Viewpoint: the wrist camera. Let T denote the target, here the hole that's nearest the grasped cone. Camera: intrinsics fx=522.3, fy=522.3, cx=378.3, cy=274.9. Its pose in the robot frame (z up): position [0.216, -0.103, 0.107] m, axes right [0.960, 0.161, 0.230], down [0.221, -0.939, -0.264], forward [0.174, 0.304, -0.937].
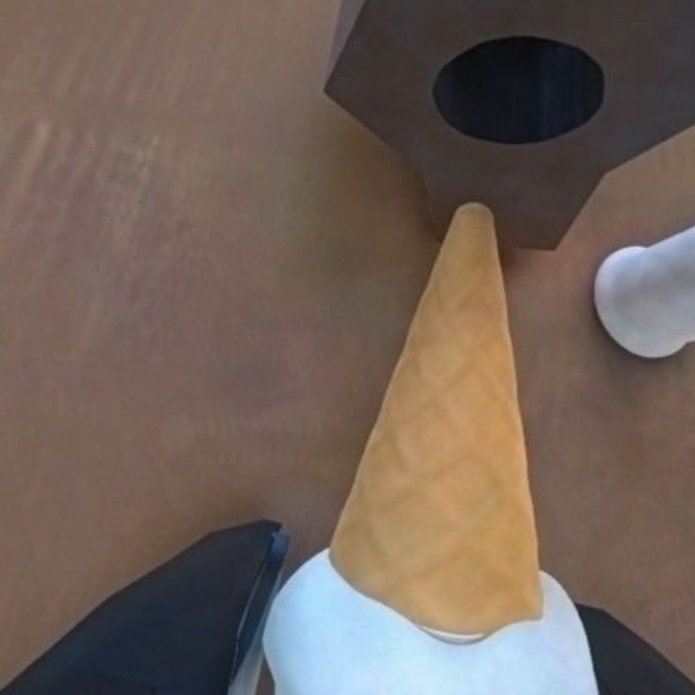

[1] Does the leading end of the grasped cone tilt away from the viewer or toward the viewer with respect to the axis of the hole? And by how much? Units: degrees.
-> 8° toward
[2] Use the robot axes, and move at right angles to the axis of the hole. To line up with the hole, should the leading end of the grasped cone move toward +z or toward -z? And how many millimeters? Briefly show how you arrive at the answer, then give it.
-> Move to the right ≈ 4.5 mm, along [0.92, 0.02, 0.39]
Move away from the viewer ≈ -10.5 mm, along [0.39, 0.01, -0.92]
z: 4.5 × 0.39 + -10.5 × -0.92 = 11.4 mm
Final answer: 11.4 mm +z
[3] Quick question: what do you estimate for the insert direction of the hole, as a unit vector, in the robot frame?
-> [-0.02, 1.00, 0.00]
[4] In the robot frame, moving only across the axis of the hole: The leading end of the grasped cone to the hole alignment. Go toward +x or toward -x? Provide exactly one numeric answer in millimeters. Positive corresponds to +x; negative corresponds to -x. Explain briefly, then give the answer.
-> Move to the right ≈ 4.5 mm, along [0.92, 0.02, 0.39]
Move away from the viewer ≈ -10.5 mm, along [0.39, 0.01, -0.92]
x: 4.5 × 0.92 + -10.5 × 0.39 = 0.0 mm
Final answer: 0.0
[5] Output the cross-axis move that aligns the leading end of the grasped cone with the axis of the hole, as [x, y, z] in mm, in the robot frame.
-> [0.1, 0.0, 11.4]
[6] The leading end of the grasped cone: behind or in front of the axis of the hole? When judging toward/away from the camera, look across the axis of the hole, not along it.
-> behind
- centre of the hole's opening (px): (515, 98)
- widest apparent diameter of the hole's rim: 172 px
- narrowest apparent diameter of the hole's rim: 108 px
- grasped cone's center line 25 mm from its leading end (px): (456, 367)
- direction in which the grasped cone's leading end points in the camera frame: [0.14, -0.98, 0.16]
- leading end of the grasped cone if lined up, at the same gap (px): (510, 170)
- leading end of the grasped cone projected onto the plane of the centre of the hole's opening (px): (481, 139)
